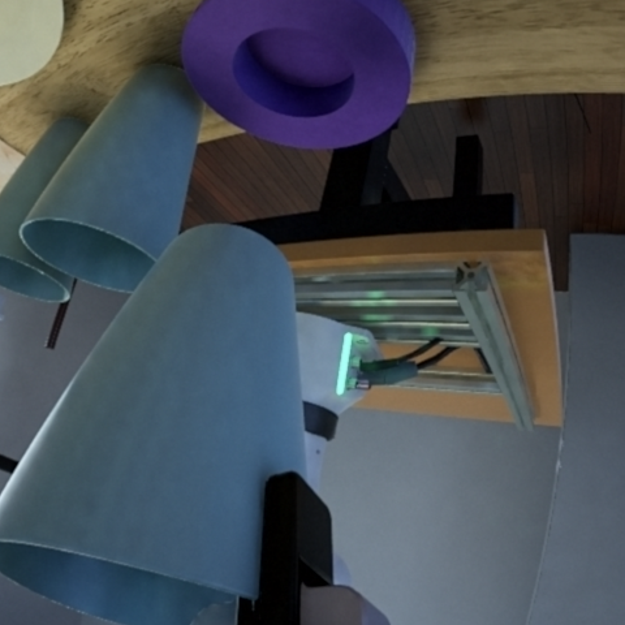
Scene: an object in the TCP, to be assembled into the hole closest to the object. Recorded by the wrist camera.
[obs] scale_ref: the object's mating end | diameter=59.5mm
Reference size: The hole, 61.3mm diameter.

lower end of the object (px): (227, 276)
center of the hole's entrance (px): (292, 75)
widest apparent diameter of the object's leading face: 131 px
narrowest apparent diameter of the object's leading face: 99 px
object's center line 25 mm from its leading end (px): (214, 320)
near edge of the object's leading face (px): (242, 224)
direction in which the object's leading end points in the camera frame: [0.11, -0.75, 0.65]
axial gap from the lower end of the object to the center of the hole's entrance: 0.1115 m
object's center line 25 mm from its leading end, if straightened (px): (210, 335)
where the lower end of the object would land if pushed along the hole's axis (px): (288, 83)
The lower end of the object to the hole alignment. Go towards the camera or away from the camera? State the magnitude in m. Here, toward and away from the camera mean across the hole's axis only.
0.0062 m towards
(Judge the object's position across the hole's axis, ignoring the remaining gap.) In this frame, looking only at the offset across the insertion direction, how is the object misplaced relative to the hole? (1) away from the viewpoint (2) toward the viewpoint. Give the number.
1
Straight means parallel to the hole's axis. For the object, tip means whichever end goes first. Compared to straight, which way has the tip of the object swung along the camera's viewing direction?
Away from the camera
